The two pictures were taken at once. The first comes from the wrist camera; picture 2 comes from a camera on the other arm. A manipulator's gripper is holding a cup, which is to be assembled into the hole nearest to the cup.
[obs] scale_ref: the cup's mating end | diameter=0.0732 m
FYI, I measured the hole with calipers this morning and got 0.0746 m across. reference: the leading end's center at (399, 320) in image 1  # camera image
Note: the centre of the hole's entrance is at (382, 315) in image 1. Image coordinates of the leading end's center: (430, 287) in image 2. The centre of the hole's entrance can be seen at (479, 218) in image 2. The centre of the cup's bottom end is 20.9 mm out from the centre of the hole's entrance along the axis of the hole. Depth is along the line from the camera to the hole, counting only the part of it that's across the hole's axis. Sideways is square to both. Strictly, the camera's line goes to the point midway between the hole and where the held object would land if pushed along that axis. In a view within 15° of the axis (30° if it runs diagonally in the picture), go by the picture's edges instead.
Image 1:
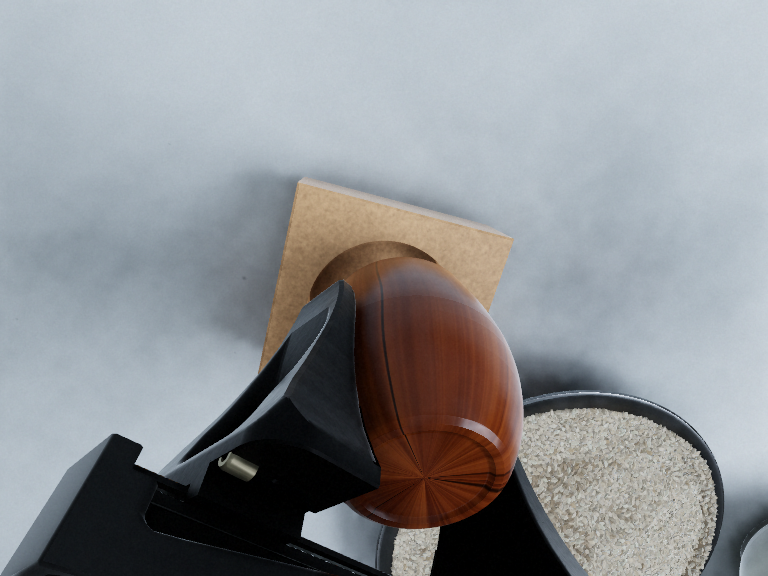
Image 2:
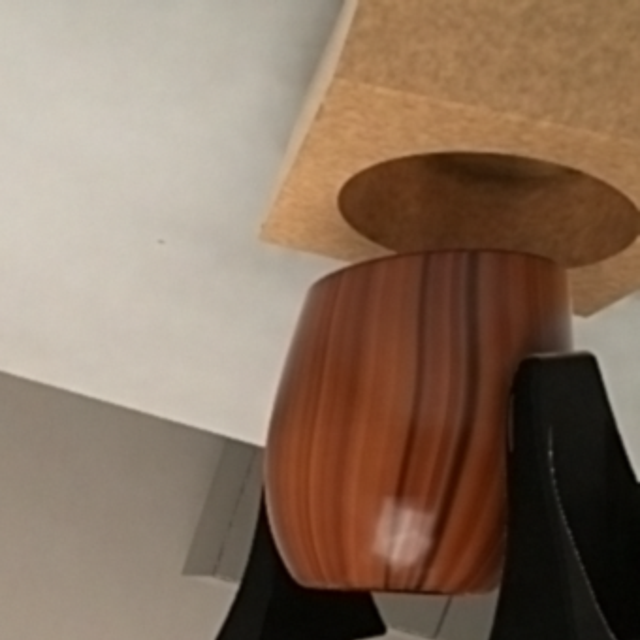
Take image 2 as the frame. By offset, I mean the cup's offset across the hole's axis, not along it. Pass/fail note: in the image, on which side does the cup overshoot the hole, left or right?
Left
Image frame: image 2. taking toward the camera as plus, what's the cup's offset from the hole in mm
+5.4 mm
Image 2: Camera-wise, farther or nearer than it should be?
Nearer
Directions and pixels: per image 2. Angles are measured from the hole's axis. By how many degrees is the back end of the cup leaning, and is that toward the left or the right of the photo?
13°, toward the right.
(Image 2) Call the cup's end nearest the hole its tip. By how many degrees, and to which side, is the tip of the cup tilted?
13° to the left
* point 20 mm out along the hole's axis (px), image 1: (386, 330)
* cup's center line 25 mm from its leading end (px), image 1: (405, 355)
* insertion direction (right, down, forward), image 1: [-0.10, -0.30, 0.95]
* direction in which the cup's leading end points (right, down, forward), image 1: [-0.06, -0.50, 0.87]
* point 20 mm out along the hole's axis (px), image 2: (451, 294)
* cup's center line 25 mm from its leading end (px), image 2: (417, 383)
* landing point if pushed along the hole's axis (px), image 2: (459, 207)
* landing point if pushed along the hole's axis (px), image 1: (394, 304)
